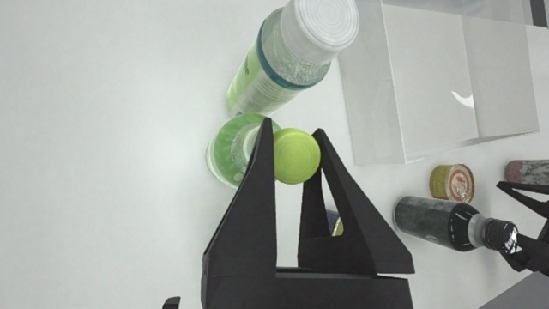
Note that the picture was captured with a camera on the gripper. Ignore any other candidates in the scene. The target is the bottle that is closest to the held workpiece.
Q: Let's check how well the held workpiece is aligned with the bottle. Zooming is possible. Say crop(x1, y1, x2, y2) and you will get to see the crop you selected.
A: crop(240, 100, 340, 200)
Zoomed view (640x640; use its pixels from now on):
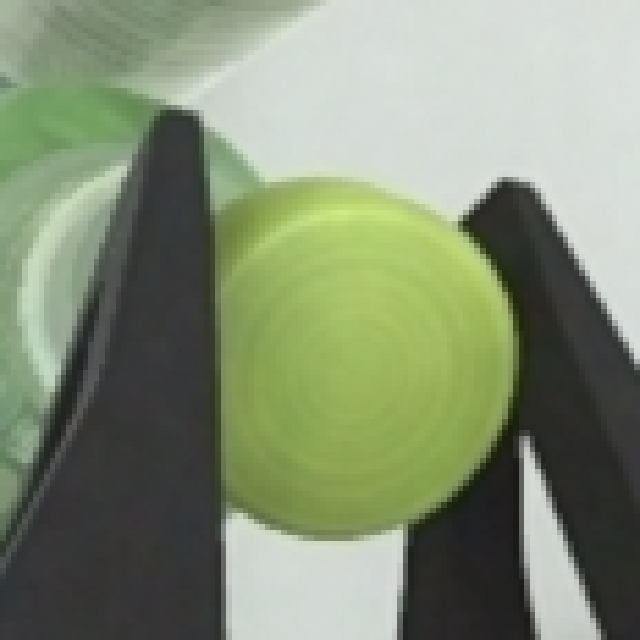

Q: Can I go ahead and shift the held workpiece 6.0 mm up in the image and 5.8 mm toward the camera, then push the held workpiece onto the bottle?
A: No. Swing the held workpiece's back end 13.0° up in the image and 10.4° away from the camera, pivoting on its leading end. Then make that move, and guide it straight on.
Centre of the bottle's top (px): x=202, y=298
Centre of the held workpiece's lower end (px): x=313, y=345
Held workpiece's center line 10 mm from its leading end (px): x=346, y=369
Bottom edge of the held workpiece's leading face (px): x=331, y=504
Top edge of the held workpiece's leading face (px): x=294, y=176
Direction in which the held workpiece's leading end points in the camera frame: [-0.21, -0.21, 0.95]
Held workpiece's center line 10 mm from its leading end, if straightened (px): x=363, y=339
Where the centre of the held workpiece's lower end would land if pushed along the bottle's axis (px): x=269, y=350
